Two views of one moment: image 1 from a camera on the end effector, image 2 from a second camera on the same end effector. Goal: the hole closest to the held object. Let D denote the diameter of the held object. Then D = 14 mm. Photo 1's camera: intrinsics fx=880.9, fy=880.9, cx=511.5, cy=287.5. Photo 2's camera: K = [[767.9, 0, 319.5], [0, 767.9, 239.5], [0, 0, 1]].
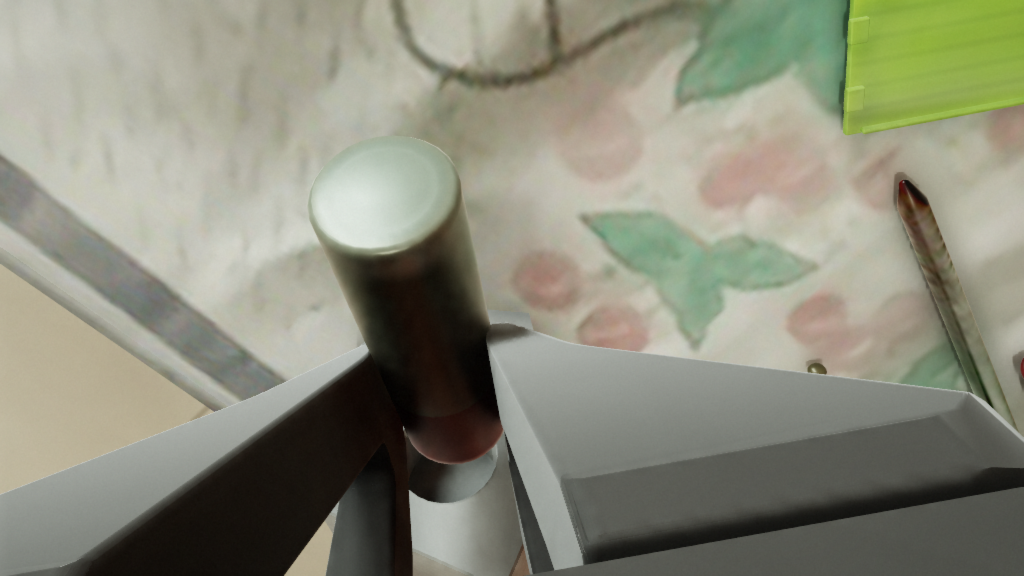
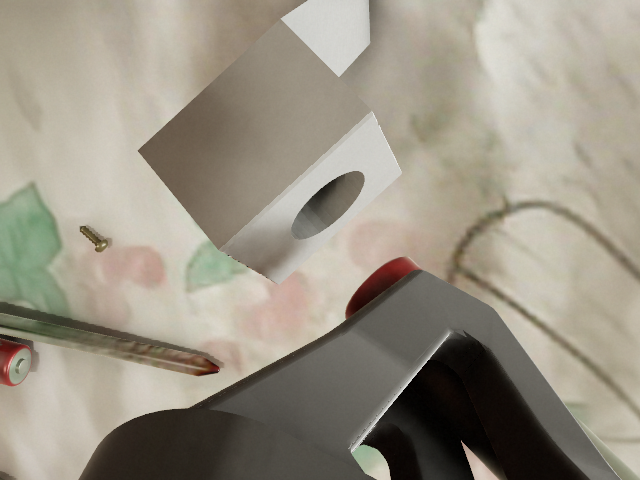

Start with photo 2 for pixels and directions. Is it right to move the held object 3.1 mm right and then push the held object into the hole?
No. Tilt the held object's rear end 3° left, pivoting on its leading end. Then make that move, and slide it straight in.
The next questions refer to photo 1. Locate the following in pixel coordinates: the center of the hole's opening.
(446, 453)
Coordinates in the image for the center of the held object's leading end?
(458, 421)
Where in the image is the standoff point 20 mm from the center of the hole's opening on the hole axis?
(433, 395)
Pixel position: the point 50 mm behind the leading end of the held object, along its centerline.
(382, 189)
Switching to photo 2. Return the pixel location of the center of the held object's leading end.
(370, 281)
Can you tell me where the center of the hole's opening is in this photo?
(328, 206)
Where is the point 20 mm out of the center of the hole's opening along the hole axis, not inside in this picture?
(409, 295)
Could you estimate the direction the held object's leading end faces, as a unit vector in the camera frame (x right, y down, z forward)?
[-0.66, -0.66, 0.36]
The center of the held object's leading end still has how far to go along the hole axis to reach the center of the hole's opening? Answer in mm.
14.2 mm
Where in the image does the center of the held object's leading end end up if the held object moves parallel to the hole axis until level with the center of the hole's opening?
(314, 218)
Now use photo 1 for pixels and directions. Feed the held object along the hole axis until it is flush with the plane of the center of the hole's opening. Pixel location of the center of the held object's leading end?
(465, 460)
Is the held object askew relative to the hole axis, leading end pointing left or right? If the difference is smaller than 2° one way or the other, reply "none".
right
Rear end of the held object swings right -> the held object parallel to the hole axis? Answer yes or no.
yes
